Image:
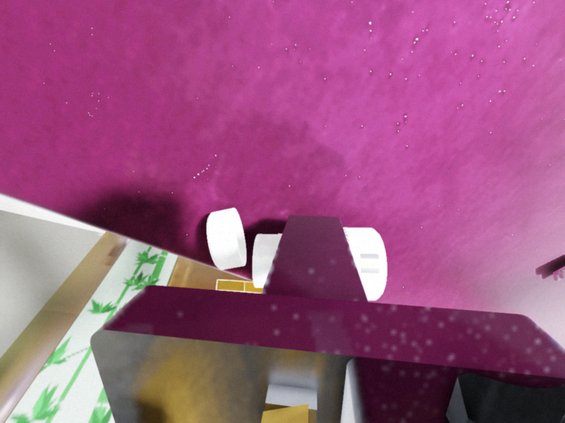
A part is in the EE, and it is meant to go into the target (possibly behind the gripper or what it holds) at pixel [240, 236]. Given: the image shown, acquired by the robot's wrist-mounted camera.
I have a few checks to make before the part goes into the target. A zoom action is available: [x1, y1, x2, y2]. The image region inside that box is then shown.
[190, 180, 410, 400]
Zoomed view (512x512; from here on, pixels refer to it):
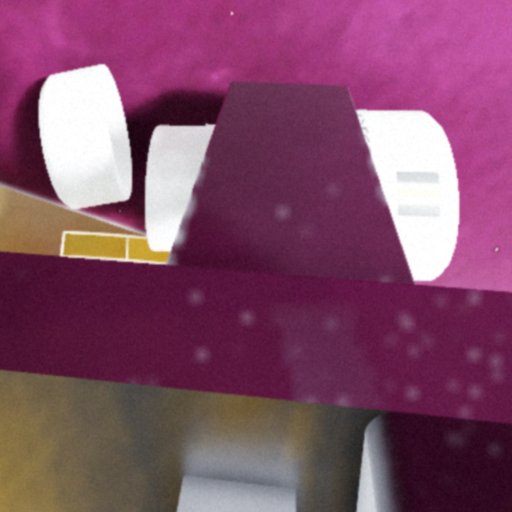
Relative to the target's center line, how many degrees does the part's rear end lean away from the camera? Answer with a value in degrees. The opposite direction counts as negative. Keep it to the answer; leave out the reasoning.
-4
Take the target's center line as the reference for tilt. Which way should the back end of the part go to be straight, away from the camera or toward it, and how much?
Away from the camera, 4 degrees.
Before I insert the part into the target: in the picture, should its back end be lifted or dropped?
Lifted
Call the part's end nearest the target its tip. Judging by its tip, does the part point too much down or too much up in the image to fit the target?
up
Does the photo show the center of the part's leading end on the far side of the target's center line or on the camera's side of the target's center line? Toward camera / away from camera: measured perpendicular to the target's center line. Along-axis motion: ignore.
camera's side
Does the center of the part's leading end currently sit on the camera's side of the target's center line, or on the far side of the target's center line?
camera's side
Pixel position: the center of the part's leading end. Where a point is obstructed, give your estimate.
(155, 186)
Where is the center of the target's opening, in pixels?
(118, 130)
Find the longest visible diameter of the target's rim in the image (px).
117 px
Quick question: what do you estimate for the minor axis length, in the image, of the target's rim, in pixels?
18 px
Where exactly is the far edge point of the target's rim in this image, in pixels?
(126, 132)
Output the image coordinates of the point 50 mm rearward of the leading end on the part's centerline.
(394, 192)
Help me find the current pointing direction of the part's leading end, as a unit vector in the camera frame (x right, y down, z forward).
[-1.00, -0.01, 0.05]
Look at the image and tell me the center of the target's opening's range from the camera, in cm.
13.2 cm
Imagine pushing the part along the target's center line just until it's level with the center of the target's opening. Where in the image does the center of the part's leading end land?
(123, 192)
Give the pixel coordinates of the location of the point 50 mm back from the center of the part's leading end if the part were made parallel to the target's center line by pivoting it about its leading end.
(384, 142)
